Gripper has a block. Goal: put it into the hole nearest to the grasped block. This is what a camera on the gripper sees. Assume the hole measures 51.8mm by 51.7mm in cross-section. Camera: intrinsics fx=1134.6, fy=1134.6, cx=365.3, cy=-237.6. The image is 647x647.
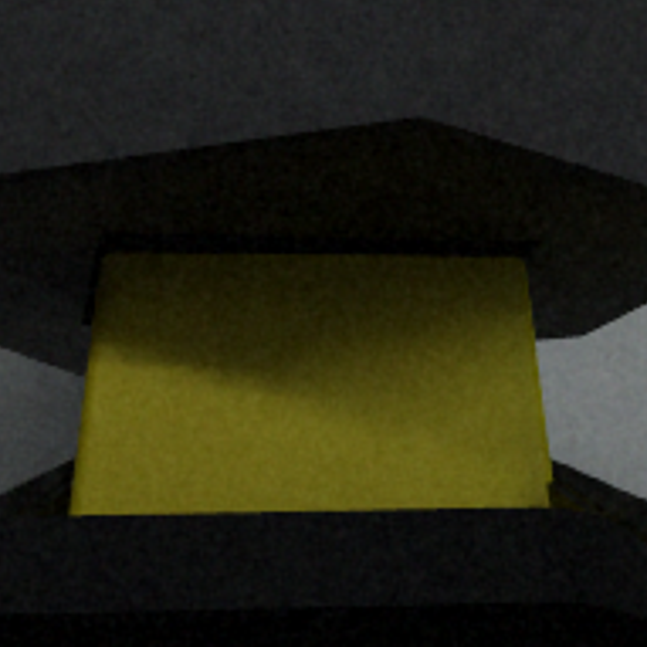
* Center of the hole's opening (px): (289, 288)
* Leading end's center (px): (296, 323)
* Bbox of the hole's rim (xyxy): [81, 231, 543, 328]
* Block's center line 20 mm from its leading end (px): (295, 502)
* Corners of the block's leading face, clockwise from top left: (101, 243), (526, 251), (443, 383), (105, 382)
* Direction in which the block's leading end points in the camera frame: [-0.04, -0.71, 0.70]
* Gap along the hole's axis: 4.1 mm
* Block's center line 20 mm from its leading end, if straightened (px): (296, 506)
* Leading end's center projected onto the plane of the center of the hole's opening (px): (296, 288)
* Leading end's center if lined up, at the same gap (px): (289, 322)

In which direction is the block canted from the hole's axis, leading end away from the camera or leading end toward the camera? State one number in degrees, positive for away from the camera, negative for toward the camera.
8

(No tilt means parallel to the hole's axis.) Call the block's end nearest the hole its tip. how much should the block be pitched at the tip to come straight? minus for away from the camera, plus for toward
+8°

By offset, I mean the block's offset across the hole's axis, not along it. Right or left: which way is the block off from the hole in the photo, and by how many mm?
Right, 0.9 mm

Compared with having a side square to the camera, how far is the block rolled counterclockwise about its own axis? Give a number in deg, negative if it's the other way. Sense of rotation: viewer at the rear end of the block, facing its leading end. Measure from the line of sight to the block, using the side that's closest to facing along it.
-6

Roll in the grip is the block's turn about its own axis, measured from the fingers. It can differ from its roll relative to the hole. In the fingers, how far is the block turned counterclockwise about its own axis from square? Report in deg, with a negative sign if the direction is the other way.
-6

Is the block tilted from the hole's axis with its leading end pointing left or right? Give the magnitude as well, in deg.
0 degrees
